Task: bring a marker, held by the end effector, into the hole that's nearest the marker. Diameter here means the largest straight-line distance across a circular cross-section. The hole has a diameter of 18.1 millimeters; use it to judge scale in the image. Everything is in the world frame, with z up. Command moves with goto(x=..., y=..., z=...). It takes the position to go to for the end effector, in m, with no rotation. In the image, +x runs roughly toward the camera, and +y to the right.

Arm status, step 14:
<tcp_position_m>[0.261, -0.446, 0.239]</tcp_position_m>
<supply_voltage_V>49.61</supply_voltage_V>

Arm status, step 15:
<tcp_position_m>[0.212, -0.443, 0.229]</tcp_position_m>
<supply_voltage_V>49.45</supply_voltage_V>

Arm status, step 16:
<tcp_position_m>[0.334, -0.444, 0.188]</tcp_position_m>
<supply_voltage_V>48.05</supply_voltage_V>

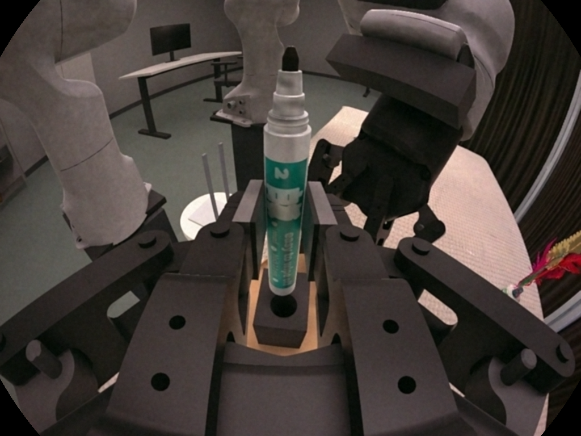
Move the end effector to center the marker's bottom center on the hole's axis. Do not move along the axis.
goto(x=0.343, y=-0.443, z=0.188)
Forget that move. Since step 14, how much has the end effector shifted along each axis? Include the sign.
[0.073, 0.002, -0.051]
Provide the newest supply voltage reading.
48.05 V
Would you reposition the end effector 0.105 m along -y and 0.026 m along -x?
goto(x=0.308, y=-0.549, z=0.188)
